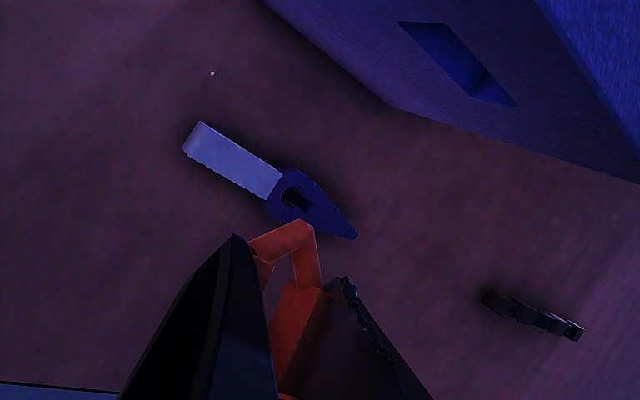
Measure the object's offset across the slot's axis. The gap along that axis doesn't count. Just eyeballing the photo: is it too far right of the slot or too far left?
It's too far left.
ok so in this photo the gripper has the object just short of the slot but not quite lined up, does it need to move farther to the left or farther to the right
farther to the right
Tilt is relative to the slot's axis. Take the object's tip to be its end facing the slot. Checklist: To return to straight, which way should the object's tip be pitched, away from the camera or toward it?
The tip should be pitched 18° toward the camera.
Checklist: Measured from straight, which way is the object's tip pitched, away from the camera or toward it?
The tip is pitched 18° away from the camera.
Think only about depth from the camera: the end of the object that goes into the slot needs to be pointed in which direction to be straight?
Toward the camera
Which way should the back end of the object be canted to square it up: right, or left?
It should be canted left.
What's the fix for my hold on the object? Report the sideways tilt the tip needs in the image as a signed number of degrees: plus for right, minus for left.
8°
